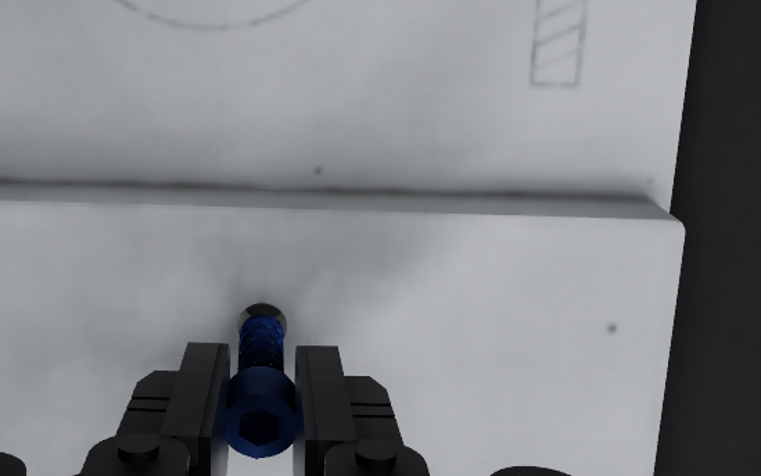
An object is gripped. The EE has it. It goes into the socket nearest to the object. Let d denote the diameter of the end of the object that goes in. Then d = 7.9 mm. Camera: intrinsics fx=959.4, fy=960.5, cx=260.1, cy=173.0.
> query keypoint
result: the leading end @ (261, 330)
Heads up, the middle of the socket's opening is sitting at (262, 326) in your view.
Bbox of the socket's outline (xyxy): [237, 303, 286, 349]
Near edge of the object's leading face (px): (263, 312)
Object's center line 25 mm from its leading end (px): (260, 416)
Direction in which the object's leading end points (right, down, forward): [0.01, -0.39, 0.92]
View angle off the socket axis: 22.9°
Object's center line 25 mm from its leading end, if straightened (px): (256, 394)
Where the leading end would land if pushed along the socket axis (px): (261, 326)
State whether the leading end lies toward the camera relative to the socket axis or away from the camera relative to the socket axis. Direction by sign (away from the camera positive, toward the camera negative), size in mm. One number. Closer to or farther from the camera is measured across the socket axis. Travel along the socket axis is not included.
0.1
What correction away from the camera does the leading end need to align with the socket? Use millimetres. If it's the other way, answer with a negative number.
-0.1
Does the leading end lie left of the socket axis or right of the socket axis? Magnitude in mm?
0.0 mm
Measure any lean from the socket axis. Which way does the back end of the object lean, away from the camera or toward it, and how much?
Away from the camera, 9.1 degrees.
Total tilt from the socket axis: 9.3°
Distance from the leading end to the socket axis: 0.1 mm
